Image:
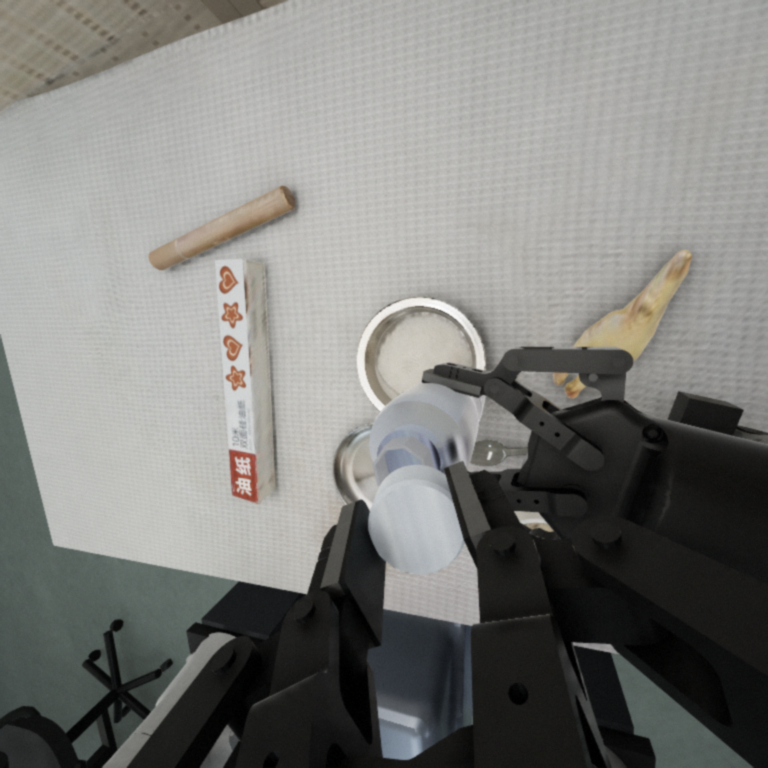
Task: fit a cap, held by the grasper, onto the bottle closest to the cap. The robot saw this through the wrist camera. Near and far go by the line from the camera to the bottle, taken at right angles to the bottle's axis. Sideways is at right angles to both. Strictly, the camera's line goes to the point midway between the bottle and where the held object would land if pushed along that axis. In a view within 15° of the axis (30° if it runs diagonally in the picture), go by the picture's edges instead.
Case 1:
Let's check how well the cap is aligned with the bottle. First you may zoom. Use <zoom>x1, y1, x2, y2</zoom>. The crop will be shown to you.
<zoom>370, 380, 580, 590</zoom>
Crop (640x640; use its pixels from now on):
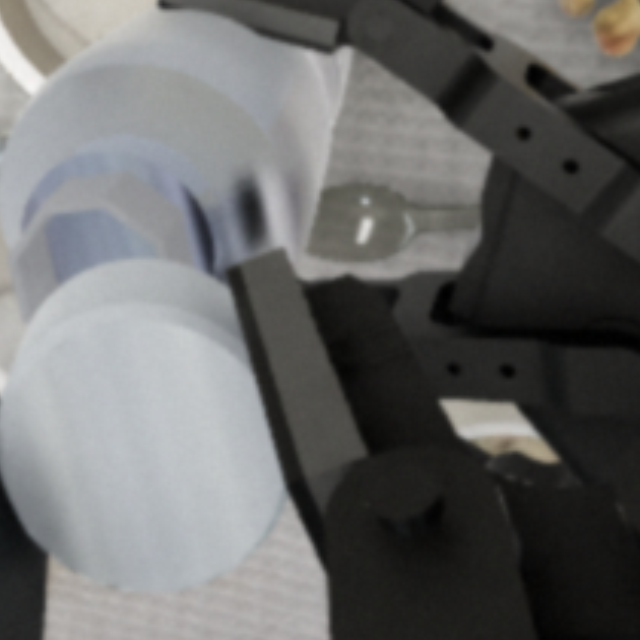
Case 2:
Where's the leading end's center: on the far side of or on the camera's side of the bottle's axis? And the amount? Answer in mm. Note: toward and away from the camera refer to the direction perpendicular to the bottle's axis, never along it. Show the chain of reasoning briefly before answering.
Leading end at (146, 388), bottle at (90, 282)
Gap along the axis ≈ 26.3 mm
Pushed straight on, it lands at (189, 295)
Its miss has a component of 41.6 px towards the camera
Scale that way ≈ 6.29 px/mm
Offset = 41.6 / 6.29 = 6.6 mm
Final answer: 6.6 mm to the camera's side
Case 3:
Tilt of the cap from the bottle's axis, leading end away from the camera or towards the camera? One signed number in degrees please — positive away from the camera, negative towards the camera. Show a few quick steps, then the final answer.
Leading end at (146, 388)
10 mm back along its center line: (143, 426)
If it were straight, that would be at (125, 433)
The difference has a component of 14.5 px towards the camera
At about 7.9 px/mm, that's 14.5 / 7.9 = 1.8 mm
Its back end leans asin(1.8 / 10) = 10° that way, so its leading end points away from the camera
Final answer: 10
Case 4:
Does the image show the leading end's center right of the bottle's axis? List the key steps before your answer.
Leading end at (146, 388), bottle at (90, 282)
Gap along the axis ≈ 26.3 mm
Pushed straight on, it lands at (189, 295)
Its miss has a component of 91.7 px right
Scale that way ≈ 7.17 px/mm
Offset = 91.7 / 7.17 = 12.8 mm
Final answer: Yes
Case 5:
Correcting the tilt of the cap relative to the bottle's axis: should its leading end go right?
Yes
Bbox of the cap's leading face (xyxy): [15, 258, 281, 515]
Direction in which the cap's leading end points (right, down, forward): [0.13, -0.08, 0.99]
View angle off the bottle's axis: 29 degrees
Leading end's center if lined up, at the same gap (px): (31, 370)
